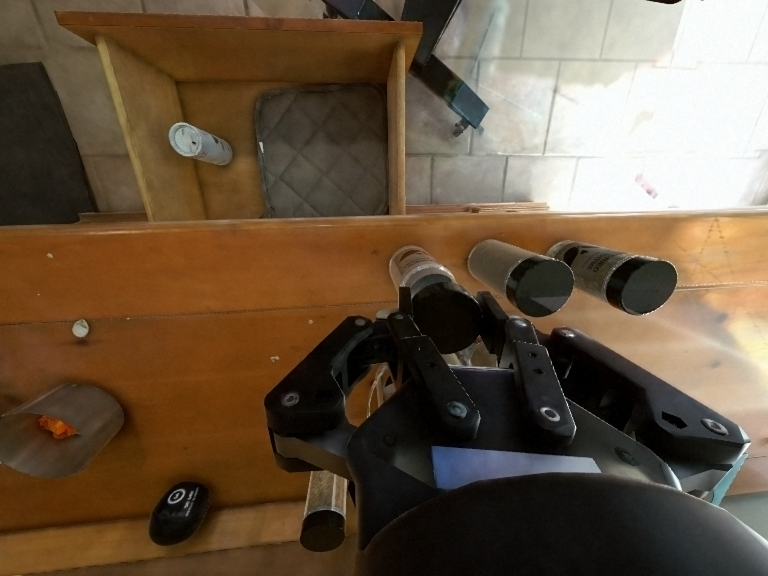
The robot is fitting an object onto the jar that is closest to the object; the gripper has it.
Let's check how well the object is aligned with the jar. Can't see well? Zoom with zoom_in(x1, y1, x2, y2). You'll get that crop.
zoom_in(390, 250, 500, 360)
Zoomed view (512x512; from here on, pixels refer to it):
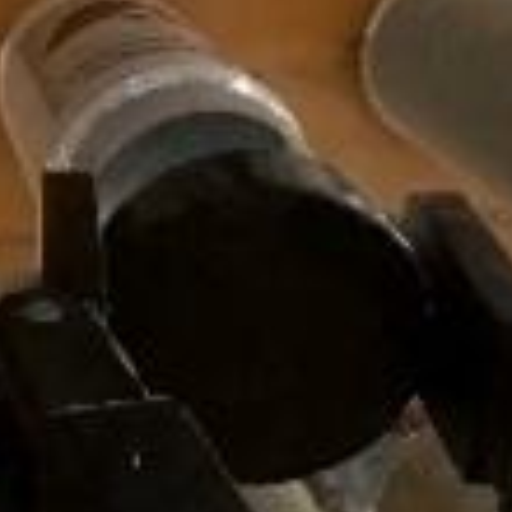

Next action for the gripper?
Swing the object's back end 8 degrees right and 4 degrees up in the image, pivoting on its leading end. Shift the object 2.1 mm up in the image. Then push it straight on.
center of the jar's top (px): (202, 231)
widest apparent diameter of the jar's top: 272 px
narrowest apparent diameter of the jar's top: 238 px
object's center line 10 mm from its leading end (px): (254, 337)
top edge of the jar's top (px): (211, 101)
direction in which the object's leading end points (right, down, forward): [0.05, -0.40, 0.91]
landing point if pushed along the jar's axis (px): (205, 244)
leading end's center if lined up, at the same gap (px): (240, 284)
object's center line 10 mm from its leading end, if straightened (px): (266, 332)
